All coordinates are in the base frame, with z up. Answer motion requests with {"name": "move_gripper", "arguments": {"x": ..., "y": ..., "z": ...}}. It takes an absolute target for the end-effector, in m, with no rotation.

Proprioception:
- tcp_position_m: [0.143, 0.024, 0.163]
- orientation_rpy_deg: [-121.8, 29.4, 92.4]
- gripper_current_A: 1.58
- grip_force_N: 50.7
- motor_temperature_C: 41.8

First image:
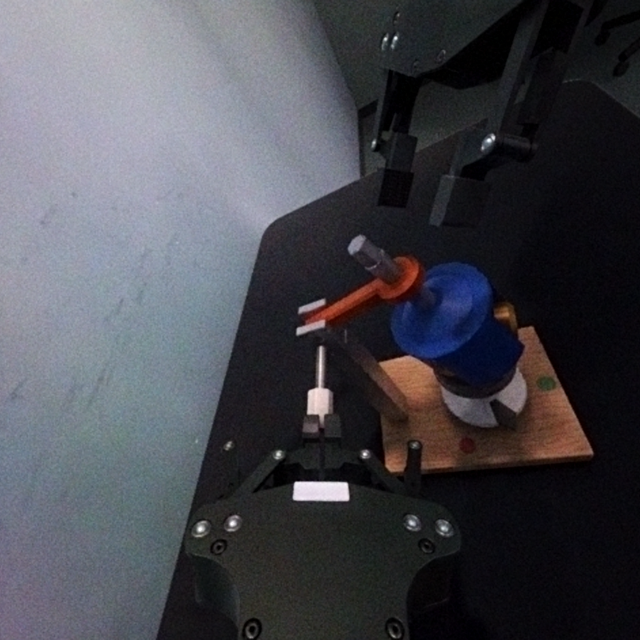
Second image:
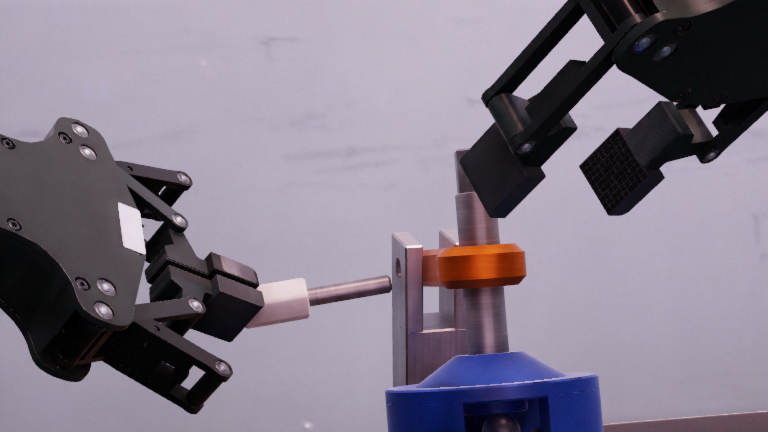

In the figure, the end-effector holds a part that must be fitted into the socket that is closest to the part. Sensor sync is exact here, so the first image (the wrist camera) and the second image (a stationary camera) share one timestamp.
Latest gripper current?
1.58 A
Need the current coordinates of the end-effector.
[0.143, 0.024, 0.163]
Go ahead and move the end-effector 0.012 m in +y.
{"name": "move_gripper", "arguments": {"x": 0.143, "y": 0.036, "z": 0.163}}
